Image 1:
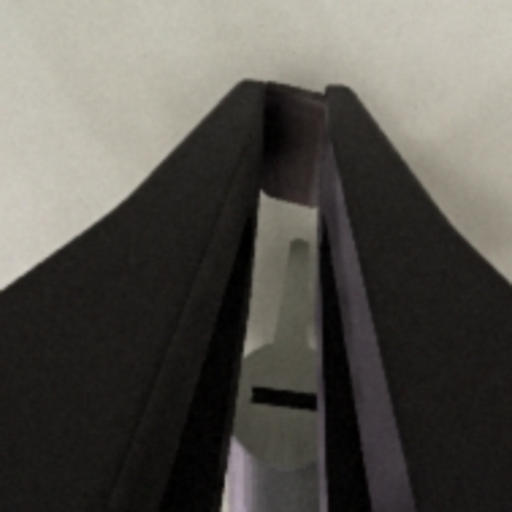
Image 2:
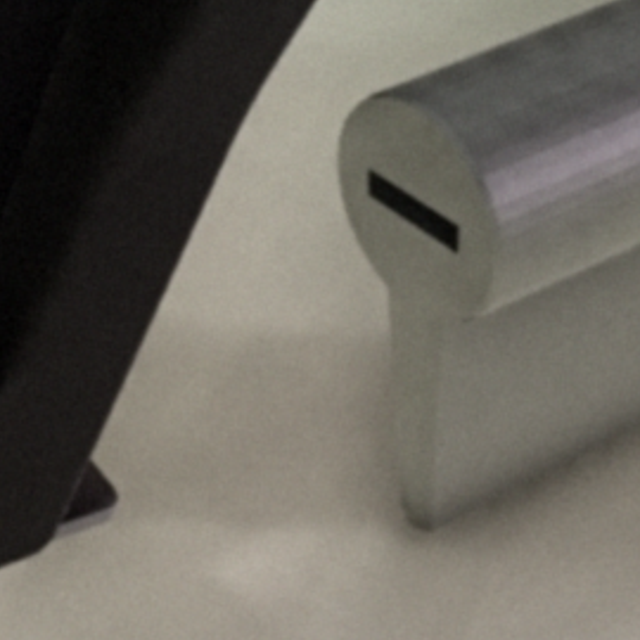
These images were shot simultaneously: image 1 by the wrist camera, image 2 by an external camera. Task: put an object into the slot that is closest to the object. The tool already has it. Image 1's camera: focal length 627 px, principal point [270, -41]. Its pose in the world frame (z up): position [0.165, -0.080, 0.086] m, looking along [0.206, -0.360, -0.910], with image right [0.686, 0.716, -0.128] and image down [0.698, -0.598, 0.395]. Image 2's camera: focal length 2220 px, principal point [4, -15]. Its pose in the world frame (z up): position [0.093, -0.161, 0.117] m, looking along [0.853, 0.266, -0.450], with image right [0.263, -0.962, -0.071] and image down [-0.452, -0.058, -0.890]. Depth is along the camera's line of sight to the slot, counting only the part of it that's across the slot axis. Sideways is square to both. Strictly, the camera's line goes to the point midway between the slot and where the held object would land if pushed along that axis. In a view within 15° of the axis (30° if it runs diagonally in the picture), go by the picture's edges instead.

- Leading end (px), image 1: [290, 199]
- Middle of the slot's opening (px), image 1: [285, 398]
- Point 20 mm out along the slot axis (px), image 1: [287, 300]
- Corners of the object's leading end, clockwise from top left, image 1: [264, 186], [321, 203], [318, 211], [260, 194]
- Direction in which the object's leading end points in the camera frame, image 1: [0.00, 0.86, 0.52]
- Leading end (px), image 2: [91, 466]
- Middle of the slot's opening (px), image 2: [412, 210]
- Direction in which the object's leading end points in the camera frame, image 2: [0.87, -0.16, 0.47]
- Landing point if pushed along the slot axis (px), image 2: [415, 320]
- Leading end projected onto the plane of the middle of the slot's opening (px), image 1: [288, 336]
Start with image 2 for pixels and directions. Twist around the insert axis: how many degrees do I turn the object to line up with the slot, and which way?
13°, counterclockwise
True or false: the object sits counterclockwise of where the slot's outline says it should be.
False.
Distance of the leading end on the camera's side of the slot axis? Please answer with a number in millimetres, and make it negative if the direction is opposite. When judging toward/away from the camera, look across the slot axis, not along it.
-5.8
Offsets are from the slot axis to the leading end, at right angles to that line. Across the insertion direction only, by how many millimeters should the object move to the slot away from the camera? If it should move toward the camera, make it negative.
-5.8 mm
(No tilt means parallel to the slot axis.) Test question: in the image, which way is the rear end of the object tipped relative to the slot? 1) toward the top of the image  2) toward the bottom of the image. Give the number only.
1
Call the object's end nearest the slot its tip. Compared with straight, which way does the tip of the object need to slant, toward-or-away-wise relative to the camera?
Toward the camera
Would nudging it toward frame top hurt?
No
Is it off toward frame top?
No
